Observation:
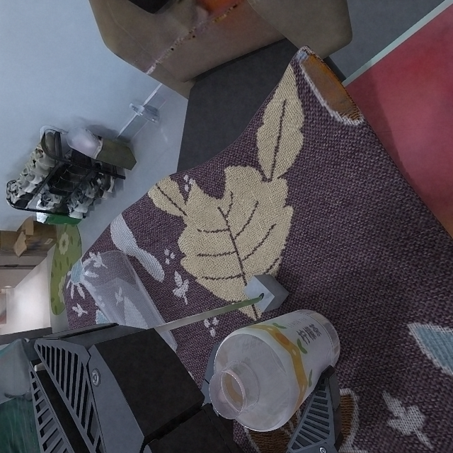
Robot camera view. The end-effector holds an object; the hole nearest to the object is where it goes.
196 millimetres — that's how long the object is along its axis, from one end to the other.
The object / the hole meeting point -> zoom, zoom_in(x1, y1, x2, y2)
zoom_in(200, 260, 300, 360)
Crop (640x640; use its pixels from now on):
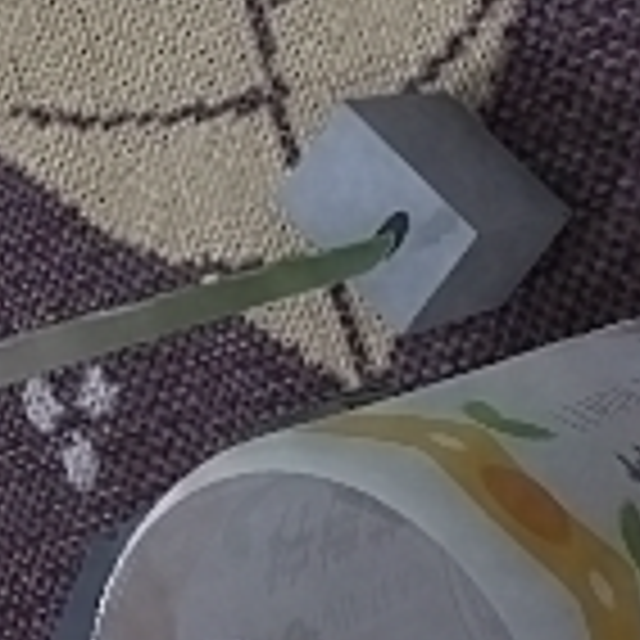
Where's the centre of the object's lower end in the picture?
(379, 253)
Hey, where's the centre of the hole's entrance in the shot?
(389, 237)
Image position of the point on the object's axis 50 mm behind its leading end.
(204, 306)
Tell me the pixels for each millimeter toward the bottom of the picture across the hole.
6.2
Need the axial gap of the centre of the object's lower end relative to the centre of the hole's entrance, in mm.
9.3 mm
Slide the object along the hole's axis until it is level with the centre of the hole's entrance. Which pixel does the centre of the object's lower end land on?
(407, 247)
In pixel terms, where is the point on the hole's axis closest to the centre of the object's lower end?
(361, 243)
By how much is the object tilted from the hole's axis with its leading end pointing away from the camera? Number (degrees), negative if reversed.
0
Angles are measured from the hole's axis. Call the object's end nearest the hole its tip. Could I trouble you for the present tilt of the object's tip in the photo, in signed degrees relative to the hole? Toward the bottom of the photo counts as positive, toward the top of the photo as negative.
-2°
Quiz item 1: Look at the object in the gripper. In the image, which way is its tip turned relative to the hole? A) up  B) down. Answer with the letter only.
A
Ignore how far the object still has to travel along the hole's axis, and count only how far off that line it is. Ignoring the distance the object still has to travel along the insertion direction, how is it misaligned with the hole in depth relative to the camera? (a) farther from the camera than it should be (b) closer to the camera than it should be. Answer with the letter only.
b
